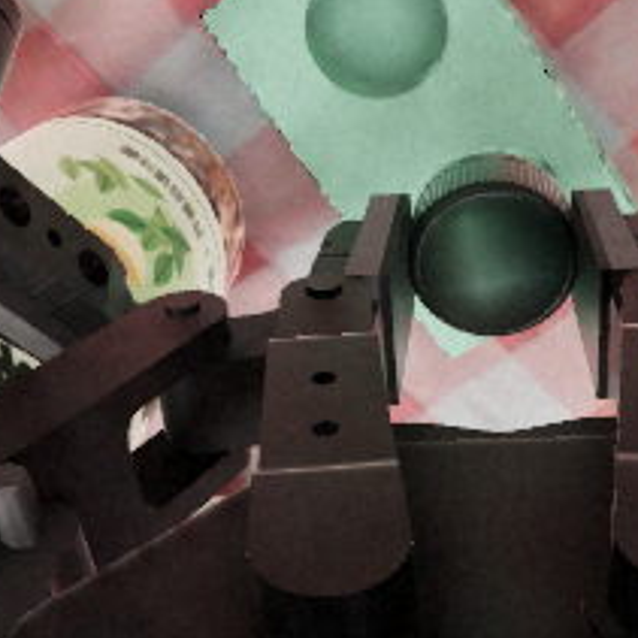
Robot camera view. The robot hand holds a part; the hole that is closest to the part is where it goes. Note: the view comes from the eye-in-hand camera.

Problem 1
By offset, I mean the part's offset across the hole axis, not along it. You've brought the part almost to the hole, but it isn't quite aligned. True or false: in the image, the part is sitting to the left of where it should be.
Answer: True
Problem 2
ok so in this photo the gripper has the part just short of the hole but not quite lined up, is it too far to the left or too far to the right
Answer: too far to the left
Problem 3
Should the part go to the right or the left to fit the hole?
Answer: It should go to the right.
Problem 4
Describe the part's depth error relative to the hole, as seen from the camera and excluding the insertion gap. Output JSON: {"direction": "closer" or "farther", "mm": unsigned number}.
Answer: {"direction": "closer", "mm": 9.3}
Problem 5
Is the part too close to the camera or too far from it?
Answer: Too close
